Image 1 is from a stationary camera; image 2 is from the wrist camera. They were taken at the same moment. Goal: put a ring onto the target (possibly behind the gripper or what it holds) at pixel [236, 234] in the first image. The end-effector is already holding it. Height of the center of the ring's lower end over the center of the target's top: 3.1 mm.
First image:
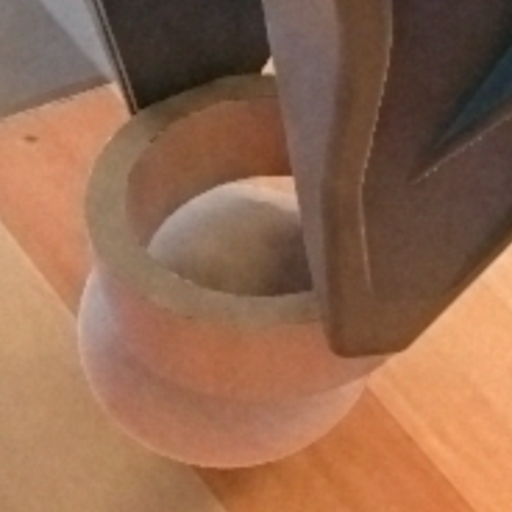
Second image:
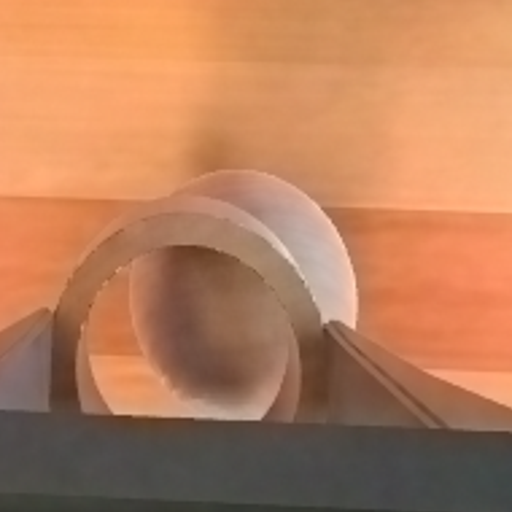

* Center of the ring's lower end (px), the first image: (276,267)
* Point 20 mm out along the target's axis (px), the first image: (237,129)
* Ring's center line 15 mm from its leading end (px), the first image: (271,192)
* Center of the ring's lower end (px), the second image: (187,335)
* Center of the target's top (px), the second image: (247,332)
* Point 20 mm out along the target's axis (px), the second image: (255,385)
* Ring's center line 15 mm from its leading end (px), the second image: (187,367)
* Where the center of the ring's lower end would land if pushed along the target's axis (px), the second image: (187,328)
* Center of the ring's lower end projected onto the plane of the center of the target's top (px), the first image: (275,282)

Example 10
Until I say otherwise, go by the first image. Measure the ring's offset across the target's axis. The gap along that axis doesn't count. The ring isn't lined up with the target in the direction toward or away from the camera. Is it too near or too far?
Too near

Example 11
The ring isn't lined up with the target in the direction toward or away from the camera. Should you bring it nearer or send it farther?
Farther

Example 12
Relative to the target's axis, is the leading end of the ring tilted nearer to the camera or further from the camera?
Further

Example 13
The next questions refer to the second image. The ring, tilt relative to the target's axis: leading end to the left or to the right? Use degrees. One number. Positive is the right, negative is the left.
-0.9
